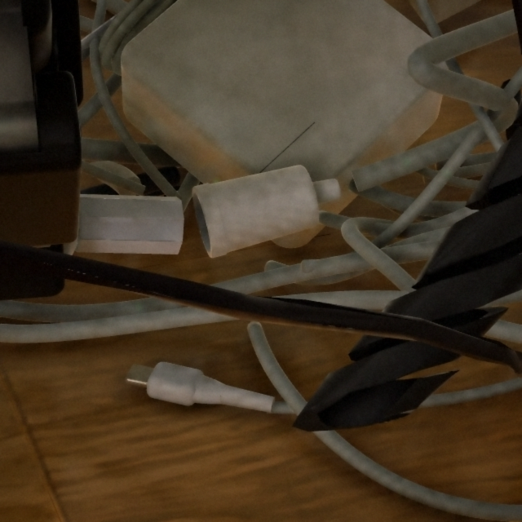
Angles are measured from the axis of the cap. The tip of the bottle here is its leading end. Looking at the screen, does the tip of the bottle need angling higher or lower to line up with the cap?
Higher
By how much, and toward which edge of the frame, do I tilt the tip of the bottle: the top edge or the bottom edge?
15.4° toward the top edge
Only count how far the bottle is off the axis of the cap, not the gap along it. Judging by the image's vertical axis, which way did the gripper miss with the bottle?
Up
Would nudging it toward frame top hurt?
Yes
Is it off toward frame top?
Yes
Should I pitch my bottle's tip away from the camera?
No.
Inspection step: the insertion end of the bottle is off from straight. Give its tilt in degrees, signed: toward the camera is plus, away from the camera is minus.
-7.1°
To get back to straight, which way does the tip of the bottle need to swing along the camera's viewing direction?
Toward the camera
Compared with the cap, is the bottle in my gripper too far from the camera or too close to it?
It's too close to the camera.
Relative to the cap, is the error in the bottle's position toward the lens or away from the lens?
Toward the lens
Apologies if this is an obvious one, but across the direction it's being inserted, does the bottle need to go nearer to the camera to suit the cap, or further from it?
further
